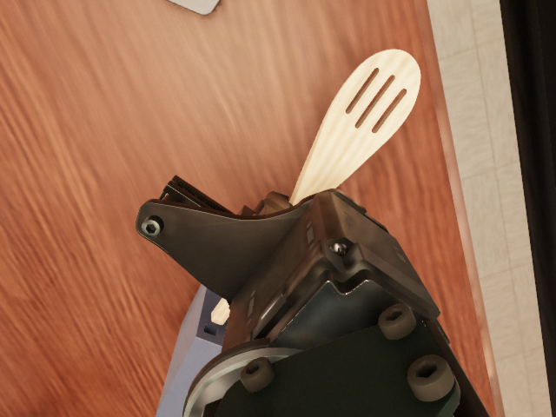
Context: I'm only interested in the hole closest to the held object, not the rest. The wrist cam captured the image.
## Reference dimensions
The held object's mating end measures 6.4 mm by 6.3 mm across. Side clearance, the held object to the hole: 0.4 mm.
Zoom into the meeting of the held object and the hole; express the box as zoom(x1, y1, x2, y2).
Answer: zoom(160, 270, 260, 370)
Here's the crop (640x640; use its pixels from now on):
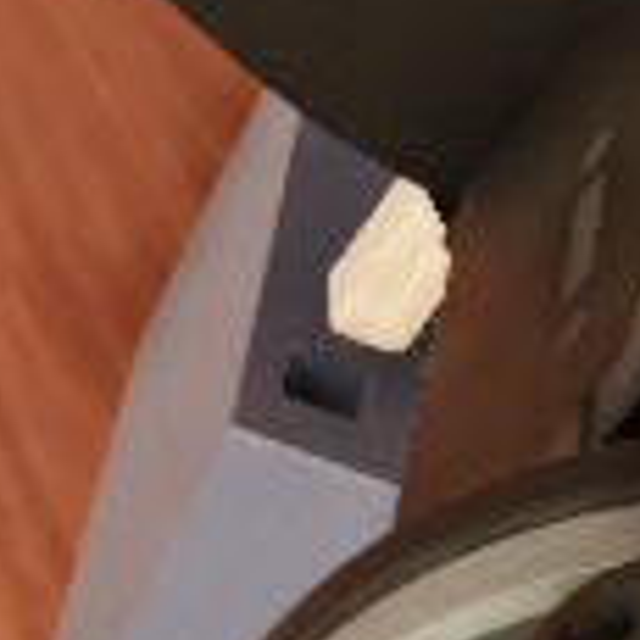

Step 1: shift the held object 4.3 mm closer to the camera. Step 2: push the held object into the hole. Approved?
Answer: No. Tilt the held object's tail end 7° left, pivoting on its leading end. Turn it 8° clockwise, as seen from its tail end. Then make that move, and push it straight in.

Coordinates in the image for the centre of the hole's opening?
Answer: (331, 381)

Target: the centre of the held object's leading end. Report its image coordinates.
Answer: (361, 318)

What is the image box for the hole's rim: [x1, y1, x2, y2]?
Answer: [282, 335, 379, 427]

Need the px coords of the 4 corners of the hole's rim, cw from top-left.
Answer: (293, 335), (379, 368), (370, 427), (282, 394)

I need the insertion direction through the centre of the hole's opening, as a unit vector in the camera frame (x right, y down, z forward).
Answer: [-0.45, 0.85, 0.28]

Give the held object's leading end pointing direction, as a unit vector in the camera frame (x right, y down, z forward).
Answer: [-0.55, 0.78, 0.30]

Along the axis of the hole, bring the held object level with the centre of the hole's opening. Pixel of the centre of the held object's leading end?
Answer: (345, 349)
